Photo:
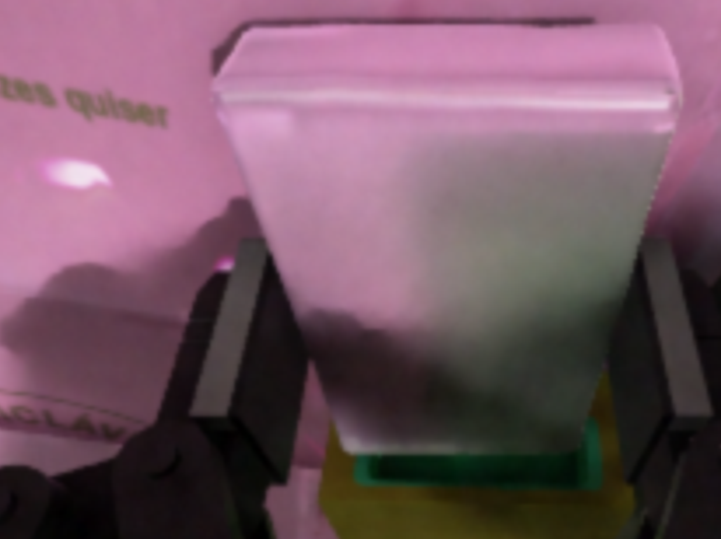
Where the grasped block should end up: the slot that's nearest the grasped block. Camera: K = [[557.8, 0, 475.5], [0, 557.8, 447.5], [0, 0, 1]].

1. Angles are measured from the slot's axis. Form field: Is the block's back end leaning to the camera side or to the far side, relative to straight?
The back end leans 3° to the far side.
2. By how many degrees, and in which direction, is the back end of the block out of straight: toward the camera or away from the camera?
3°, away from the camera
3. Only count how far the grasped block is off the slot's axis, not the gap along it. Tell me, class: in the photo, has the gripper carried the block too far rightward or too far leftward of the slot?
It has carried it too far leftward.
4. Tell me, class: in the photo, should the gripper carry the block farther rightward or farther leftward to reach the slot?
It should carry it farther rightward.
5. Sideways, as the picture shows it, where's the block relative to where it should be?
Too far left
